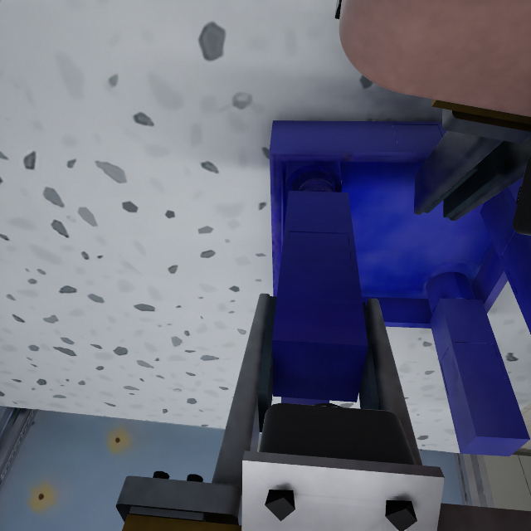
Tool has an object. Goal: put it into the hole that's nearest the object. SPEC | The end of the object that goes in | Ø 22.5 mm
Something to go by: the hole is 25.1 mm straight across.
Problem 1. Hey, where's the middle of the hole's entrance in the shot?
(313, 188)

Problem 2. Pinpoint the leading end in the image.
(316, 194)

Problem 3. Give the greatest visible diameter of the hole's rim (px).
44

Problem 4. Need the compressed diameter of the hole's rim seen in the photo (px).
35

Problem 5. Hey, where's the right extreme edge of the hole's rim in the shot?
(335, 188)

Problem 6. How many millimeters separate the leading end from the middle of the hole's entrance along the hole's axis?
4.8 mm

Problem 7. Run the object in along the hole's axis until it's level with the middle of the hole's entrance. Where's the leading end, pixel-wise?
(316, 188)

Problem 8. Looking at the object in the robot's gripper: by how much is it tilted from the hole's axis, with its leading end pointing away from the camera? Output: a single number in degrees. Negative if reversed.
+10

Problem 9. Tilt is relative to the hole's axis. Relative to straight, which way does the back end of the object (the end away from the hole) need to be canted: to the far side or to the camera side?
Far side

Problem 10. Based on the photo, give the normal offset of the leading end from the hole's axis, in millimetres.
1.8
